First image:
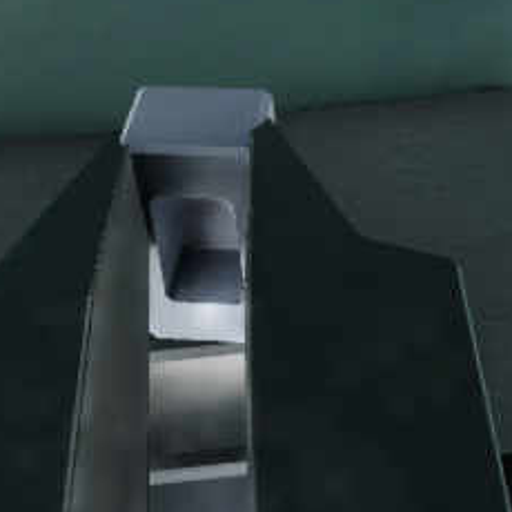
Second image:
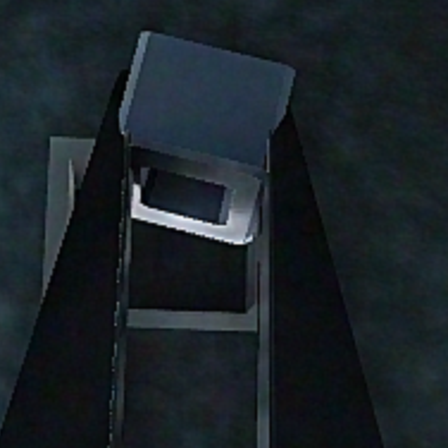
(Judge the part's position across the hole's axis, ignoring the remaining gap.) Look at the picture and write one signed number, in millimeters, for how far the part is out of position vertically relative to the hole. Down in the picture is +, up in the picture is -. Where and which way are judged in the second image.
-2 mm
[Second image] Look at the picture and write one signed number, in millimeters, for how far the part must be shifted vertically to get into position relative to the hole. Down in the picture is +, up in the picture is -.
+2 mm
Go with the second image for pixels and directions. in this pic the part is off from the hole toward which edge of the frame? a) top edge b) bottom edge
a
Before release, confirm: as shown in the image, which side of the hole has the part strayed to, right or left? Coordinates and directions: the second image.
Right
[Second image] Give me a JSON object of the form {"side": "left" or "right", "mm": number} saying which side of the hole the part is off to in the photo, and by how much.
{"side": "right", "mm": 2}
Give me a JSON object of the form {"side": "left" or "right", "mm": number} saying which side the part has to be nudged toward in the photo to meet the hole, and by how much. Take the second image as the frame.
{"side": "left", "mm": 2}
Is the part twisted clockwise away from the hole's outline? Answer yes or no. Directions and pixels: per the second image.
Yes
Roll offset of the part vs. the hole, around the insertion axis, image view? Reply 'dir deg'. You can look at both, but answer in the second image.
cw 12
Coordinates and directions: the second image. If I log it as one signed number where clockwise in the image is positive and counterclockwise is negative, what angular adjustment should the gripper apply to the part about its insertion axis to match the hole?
-12°
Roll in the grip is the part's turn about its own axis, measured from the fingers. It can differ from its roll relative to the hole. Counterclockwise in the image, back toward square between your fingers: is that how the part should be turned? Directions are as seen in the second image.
Yes
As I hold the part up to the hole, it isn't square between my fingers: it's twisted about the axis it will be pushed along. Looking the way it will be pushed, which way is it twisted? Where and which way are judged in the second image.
Clockwise
